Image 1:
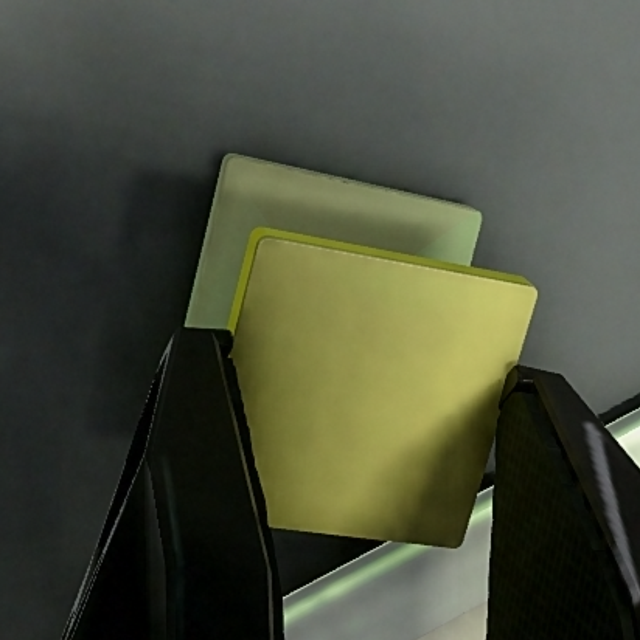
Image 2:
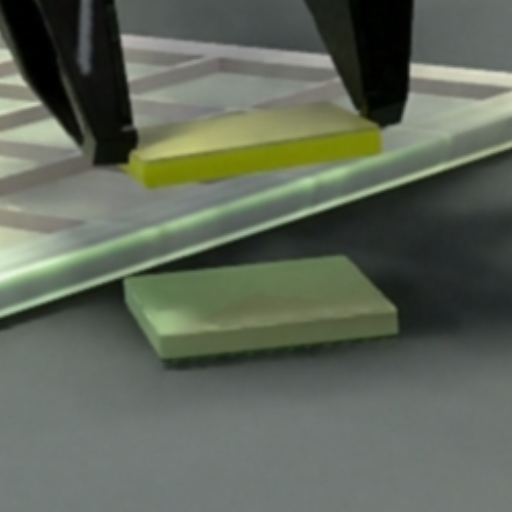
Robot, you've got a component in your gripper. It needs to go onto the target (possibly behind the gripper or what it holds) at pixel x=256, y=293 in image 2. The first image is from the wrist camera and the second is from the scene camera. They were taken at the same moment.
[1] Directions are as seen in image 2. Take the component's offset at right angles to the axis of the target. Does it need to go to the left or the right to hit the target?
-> right

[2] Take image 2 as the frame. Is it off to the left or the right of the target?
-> left

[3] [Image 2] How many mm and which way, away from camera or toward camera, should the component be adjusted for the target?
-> 3 mm toward the camera.

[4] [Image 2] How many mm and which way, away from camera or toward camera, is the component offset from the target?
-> 3 mm away from the camera.

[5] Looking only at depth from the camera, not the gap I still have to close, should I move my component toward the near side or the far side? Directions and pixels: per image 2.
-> Toward the near side.

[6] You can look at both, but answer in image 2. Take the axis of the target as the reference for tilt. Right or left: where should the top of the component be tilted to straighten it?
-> right

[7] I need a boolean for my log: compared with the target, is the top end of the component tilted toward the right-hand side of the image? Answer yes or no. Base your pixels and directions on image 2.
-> no

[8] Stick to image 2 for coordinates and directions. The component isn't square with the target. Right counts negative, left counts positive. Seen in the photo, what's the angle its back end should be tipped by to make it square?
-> -4°

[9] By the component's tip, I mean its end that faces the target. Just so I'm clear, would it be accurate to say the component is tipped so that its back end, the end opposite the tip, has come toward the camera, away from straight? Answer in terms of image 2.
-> No
